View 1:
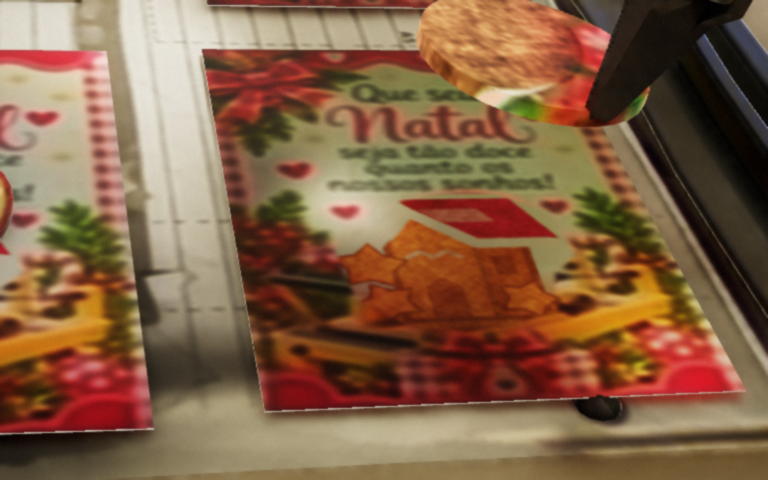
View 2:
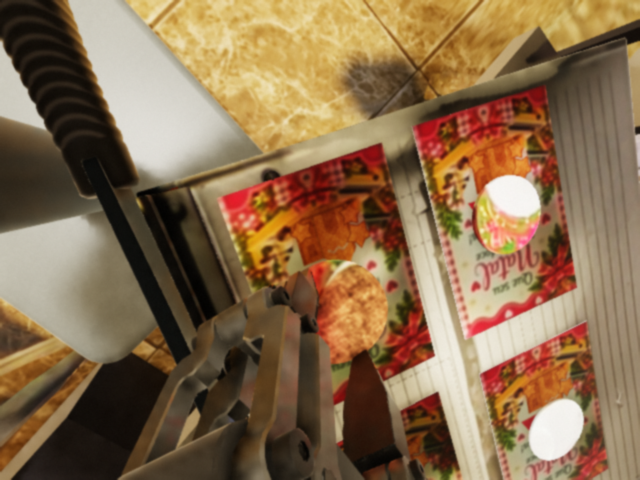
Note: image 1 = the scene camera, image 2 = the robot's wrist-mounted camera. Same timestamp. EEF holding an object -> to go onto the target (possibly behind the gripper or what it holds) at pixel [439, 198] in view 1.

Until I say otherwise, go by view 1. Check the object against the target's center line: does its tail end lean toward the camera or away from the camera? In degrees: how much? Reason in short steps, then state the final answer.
If it were straight, the object would be seen about 63° from end-on
It's seen about 66° from end-on
Its tail end leans 66 - 63 = 3° away from the camera, so its leading end points toward the camera
Answer: Away, 3°
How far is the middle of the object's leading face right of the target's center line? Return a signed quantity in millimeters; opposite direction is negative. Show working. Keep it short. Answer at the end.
Leading end at (530,65), target at (439,198)
Gap along the axis ≈ 38.1 mm
Pushed straight on, it lands at (504,208)
Its miss has a component of 65.9 px right
Scale that way ≈ 4.25 px/mm
Offset = 65.9 / 4.25 = 15.5 mm
Answer: 15.5
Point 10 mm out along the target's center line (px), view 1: (445,162)
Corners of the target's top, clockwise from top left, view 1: (199,44), (561,50), (750,396), (263,410)
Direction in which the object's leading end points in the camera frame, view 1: [-0.24, 0.82, 0.52]
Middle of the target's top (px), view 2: (339,287)
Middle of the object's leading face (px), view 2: (333,311)
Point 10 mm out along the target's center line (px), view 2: (344,291)
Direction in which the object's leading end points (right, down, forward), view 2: [-0.13, -0.20, 0.97]
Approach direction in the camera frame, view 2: [-0.26, -0.15, 0.95]
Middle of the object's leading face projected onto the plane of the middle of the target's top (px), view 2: (314,289)
